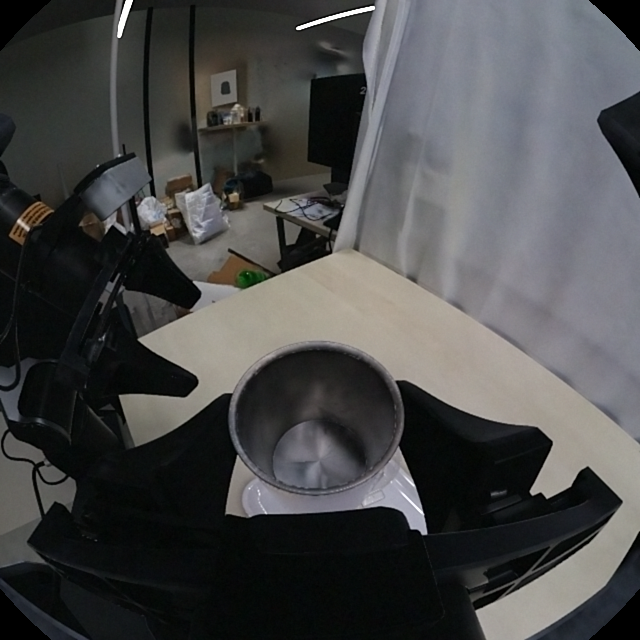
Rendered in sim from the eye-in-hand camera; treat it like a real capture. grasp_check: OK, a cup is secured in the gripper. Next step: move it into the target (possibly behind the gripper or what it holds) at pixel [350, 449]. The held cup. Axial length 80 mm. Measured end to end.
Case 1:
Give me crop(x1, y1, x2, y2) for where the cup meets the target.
crop(200, 370, 470, 640)
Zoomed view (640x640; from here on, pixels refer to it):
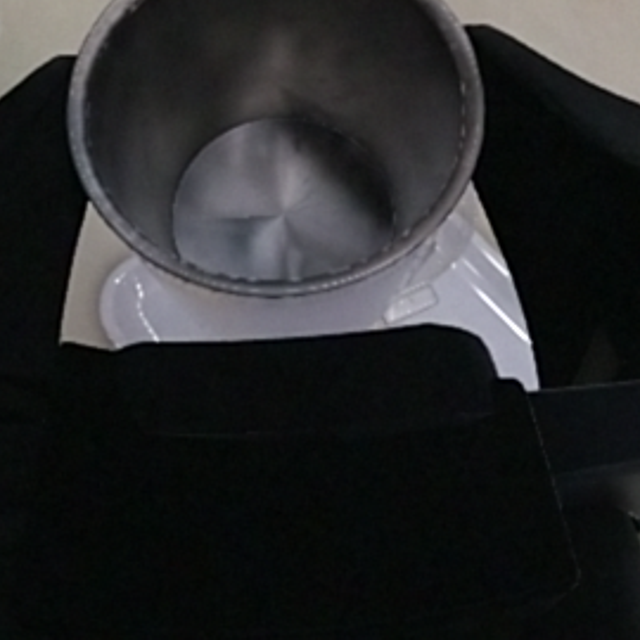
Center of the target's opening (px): (357, 187)
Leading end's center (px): (284, 229)
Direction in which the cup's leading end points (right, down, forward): [0.02, 0.72, 0.69]
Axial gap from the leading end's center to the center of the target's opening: 33.7 mm
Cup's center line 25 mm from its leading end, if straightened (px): (288, 194)
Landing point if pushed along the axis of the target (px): (280, 265)
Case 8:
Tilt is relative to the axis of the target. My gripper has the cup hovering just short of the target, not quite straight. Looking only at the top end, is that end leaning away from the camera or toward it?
Toward the camera.
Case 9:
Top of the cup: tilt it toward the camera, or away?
Away
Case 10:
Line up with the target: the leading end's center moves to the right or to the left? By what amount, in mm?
17.9 mm right
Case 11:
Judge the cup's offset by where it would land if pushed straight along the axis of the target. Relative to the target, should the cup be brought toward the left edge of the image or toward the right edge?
It should be brought toward the right edge.
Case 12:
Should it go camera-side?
No.
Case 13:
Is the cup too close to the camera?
Yes.
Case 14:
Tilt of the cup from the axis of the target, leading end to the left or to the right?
Right
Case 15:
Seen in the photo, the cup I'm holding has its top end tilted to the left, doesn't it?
Yes
